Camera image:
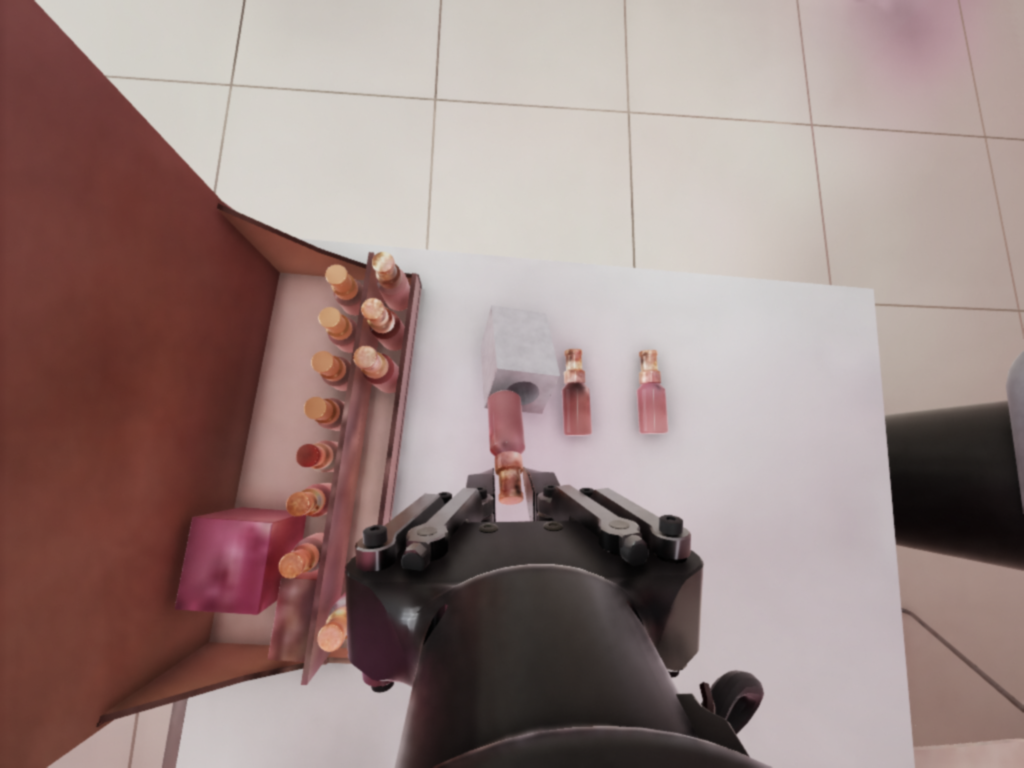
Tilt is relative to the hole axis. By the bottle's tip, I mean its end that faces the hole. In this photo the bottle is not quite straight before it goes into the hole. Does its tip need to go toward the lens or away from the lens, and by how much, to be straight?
Away from the lens, 10.6°

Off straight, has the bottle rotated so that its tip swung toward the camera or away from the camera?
Toward the camera

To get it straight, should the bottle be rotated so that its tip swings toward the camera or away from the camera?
Away from the camera

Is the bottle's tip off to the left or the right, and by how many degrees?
The right, 1.5°

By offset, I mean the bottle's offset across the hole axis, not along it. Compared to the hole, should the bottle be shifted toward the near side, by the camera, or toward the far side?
Toward the far side, 3.0 mm.

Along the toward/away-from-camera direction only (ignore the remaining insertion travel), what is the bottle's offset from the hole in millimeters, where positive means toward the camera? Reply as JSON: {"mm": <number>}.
{"mm": 3.0}

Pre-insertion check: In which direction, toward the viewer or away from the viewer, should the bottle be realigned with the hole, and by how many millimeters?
Away from the viewer, 3.0 mm

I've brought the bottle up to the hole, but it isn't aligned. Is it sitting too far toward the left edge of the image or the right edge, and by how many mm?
The left edge, 10.6 mm
